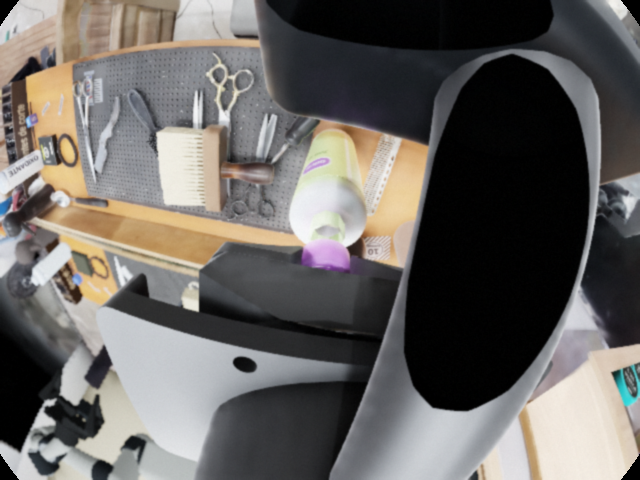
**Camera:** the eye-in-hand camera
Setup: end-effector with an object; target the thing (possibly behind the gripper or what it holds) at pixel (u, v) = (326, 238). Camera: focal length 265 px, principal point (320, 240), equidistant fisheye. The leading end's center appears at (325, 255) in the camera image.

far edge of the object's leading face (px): (323, 271)
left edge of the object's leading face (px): (300, 254)
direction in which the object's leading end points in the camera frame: [0.06, -0.68, 0.73]
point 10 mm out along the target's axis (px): (325, 248)
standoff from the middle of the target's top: 15.9 mm
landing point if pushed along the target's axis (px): (326, 239)
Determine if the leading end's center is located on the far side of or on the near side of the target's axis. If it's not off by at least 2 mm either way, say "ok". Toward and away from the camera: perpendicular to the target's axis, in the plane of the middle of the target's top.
ok
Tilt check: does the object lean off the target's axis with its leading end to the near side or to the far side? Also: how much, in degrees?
near side, 6.7°
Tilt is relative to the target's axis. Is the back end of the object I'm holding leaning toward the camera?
No.
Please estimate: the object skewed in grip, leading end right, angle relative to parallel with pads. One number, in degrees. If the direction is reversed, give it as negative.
-0.8
